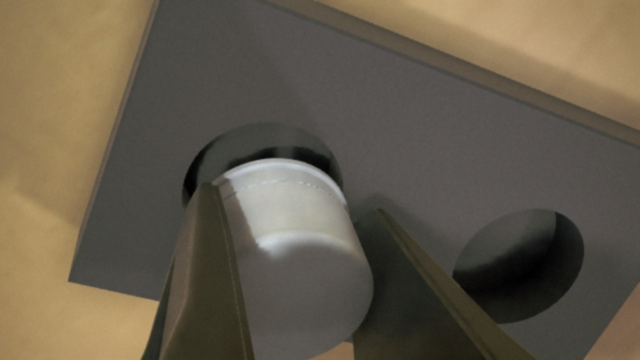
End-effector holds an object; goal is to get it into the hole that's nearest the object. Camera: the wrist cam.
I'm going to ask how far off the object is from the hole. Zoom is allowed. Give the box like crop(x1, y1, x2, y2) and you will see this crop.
crop(90, 50, 400, 360)
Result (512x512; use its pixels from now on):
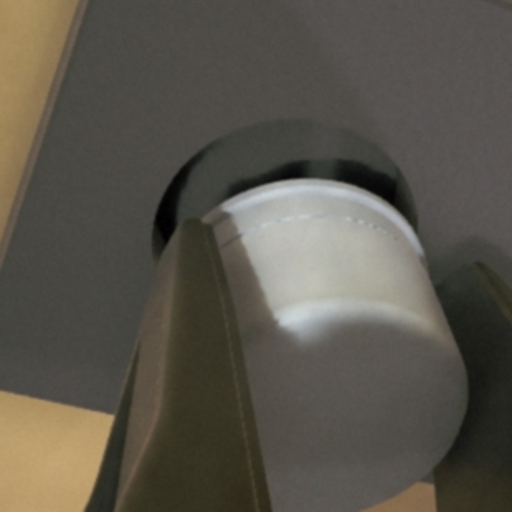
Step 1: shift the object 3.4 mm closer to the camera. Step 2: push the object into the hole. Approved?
No. Tilt the object's rear end 5° closer to the camera, pivoting on its leading end. Then make that move, and slide it straight in.
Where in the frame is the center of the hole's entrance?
(287, 241)
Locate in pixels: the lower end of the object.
(297, 289)
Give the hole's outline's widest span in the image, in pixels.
268 px
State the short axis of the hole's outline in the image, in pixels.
230 px
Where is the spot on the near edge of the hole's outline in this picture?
(260, 121)
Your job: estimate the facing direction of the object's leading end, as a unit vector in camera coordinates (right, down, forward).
[-0.19, -0.54, 0.82]
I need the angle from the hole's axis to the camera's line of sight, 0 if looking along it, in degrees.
30°
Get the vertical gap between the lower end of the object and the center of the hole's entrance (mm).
6.1 mm
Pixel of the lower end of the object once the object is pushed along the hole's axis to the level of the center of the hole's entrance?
(291, 264)
